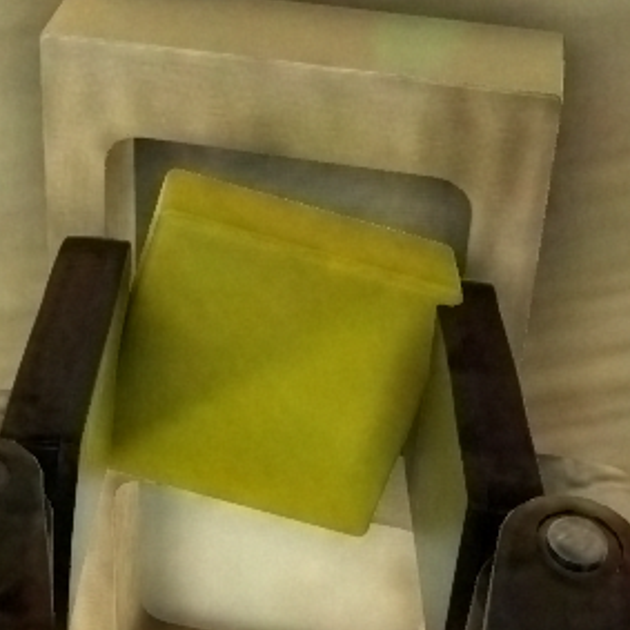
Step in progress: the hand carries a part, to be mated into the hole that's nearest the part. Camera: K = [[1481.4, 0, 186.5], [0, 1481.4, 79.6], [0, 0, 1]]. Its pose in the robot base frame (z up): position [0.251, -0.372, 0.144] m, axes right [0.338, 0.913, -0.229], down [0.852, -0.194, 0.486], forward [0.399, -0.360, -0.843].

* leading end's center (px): [269, 327]
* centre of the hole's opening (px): [278, 304]
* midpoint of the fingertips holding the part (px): [270, 332]
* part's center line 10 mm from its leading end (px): [267, 379]
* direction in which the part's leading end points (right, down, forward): [0.06, -0.38, 0.92]
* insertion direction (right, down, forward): [0.23, -0.49, 0.84]
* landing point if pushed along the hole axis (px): [276, 301]
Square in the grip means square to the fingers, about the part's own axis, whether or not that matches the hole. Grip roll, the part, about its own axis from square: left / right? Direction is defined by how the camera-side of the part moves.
right
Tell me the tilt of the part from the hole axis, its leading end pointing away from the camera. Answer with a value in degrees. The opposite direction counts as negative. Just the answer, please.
9
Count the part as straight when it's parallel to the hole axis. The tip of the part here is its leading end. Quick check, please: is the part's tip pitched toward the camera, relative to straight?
No
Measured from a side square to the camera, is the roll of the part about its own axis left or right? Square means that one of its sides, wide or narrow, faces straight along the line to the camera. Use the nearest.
right
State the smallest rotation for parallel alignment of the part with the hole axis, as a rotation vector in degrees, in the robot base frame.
[12, 4, 0]
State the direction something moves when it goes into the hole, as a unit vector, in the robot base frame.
[0.00, 0.00, -1.00]
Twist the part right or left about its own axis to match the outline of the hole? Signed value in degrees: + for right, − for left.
-14
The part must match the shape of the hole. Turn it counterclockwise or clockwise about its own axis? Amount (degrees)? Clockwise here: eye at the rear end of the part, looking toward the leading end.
counterclockwise, 14°
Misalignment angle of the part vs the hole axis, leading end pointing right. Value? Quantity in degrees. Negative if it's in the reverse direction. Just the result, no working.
-8
